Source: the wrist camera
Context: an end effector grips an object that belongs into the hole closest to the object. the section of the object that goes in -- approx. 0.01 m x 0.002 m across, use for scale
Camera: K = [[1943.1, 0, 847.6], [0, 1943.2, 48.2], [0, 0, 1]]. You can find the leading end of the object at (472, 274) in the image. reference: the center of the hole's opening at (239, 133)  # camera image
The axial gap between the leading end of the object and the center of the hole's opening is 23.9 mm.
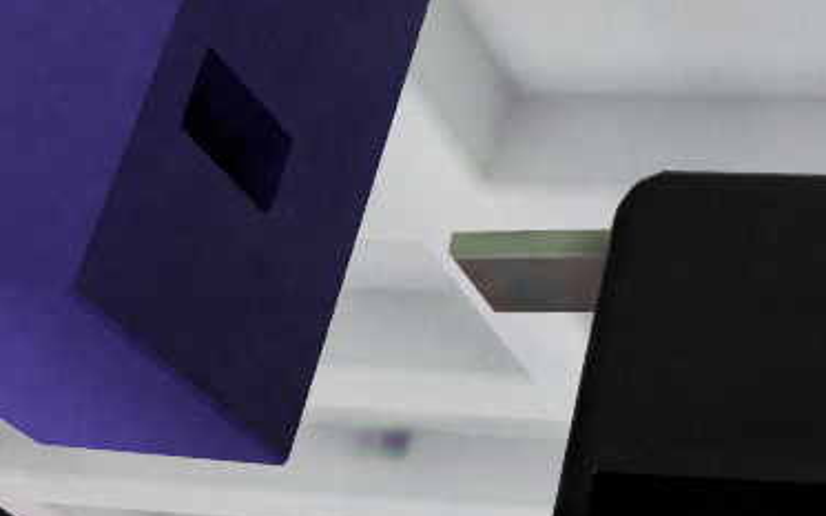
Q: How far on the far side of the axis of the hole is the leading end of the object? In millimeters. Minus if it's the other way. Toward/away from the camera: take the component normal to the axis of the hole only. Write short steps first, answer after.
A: Leading end at (472, 274), hole at (239, 133)
Gap along the axis ≈ 23.9 mm
Pushed straight in, it lands at (181, 256)
Its miss has a component of 47.9 px towards the camera
Scale that way ≈ 7.19 px/mm
Offset = 47.9 / 7.19 = 6.7 mm
Answer: -6.7
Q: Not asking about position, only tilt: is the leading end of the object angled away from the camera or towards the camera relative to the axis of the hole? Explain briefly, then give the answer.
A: If it were straight, the object would be seen about 65° from end-on
It's seen about 70° from end-on
Its tail end leans 70 - 65 = 5° away from the camera, so its leading end points towards the camera
Answer: towards
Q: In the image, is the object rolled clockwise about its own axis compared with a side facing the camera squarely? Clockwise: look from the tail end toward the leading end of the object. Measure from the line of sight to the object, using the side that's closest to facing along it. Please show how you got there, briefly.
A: Across its leading end, its midline runs from (470, 286) to (474, 261)
Square to the camera, that would run from (472, 287) to (472, 260)
So it's rolled about 25° clockwise
Answer: yes
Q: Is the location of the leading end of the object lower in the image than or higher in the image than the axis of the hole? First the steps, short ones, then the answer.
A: Leading end at (472, 274), hole at (239, 133)
Gap along the axis ≈ 23.9 mm
Pushed straight in, it lands at (181, 256)
Its miss has a component of 126.1 px down in the image
Scale that way ≈ 12.94 px/mm
Offset = 126.1 / 12.94 = 9.7 mm
Answer: lower
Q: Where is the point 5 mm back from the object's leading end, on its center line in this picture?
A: (538, 273)
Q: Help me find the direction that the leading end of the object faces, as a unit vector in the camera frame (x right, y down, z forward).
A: [-0.99, 0.03, 0.16]
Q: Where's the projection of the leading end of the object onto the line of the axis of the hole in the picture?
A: (518, 145)
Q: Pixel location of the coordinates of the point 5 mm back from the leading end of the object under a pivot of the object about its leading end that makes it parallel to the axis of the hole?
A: (536, 277)
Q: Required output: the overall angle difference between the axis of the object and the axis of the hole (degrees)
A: 6 degrees
